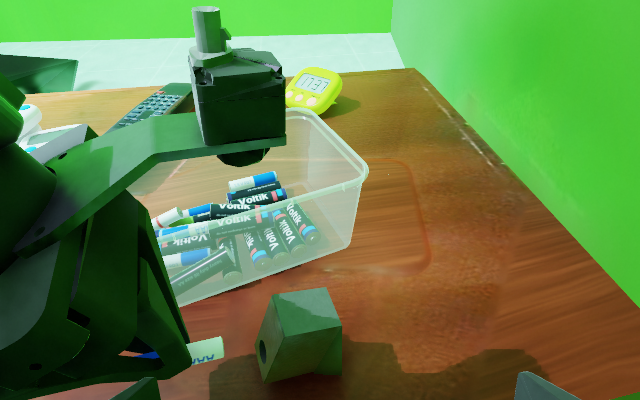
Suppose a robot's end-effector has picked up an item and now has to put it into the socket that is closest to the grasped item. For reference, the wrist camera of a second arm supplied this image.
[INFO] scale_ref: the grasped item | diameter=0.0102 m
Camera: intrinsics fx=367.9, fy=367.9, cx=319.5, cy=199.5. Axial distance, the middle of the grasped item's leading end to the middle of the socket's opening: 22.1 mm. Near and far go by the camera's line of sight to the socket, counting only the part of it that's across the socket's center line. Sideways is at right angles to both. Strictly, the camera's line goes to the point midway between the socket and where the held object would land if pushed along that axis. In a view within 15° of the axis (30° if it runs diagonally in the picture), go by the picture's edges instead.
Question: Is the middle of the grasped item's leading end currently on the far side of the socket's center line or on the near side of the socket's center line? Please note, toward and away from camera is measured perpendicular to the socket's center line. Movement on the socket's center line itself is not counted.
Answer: Near side

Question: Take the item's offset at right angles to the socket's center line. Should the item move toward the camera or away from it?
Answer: away

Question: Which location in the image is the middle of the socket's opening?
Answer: (262,351)

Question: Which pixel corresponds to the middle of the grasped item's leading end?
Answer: (222,346)

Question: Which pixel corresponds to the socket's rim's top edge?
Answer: (261,339)

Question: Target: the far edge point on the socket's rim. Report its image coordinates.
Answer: (259,352)

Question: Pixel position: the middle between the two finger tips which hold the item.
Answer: (179,358)

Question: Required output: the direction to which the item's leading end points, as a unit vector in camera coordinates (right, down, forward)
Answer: [0.92, -0.09, 0.38]

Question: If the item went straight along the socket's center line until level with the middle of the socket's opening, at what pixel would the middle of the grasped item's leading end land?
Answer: (264,338)
